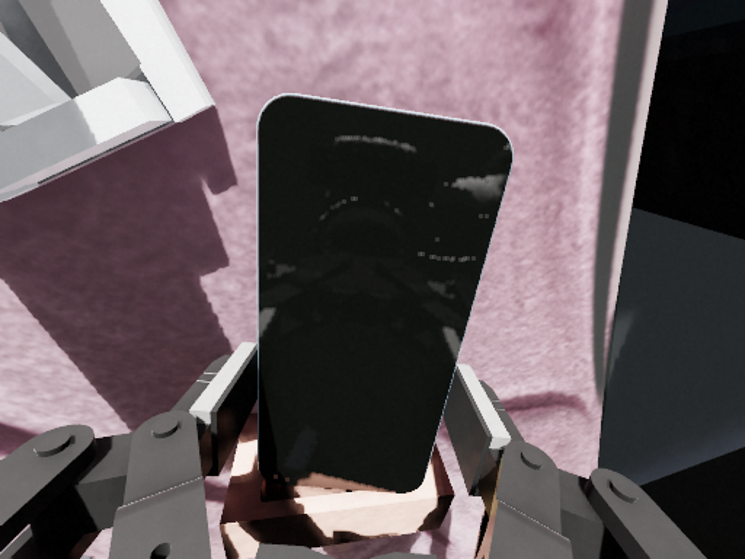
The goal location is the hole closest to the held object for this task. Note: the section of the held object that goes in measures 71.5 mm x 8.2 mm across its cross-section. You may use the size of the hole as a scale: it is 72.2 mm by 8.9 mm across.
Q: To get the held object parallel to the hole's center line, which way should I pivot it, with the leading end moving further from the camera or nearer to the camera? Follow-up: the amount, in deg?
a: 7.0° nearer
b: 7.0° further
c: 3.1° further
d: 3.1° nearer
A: b
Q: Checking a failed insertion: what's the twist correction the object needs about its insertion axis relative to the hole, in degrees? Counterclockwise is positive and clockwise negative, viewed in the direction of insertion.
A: 9.9°
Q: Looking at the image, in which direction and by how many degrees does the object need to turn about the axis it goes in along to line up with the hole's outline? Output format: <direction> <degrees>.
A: counterclockwise 9.9
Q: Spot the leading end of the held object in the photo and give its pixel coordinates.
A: [340, 481]
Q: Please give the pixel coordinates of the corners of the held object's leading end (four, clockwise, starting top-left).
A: [273, 467], [407, 478], [409, 496], [268, 485]
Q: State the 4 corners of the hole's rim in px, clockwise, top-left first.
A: [262, 479], [418, 463], [424, 483], [259, 502]
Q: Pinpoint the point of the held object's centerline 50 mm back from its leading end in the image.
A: [353, 392]
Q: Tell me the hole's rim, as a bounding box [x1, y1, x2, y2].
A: [259, 463, 424, 502]
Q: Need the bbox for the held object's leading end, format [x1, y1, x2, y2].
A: [268, 467, 409, 496]
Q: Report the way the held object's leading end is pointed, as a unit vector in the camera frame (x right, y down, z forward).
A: [-0.14, 0.93, 0.35]
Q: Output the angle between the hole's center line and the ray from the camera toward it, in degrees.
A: 28.0°
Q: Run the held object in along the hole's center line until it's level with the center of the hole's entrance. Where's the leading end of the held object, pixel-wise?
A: [340, 482]
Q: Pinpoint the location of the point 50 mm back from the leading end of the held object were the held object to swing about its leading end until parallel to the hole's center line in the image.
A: [351, 405]
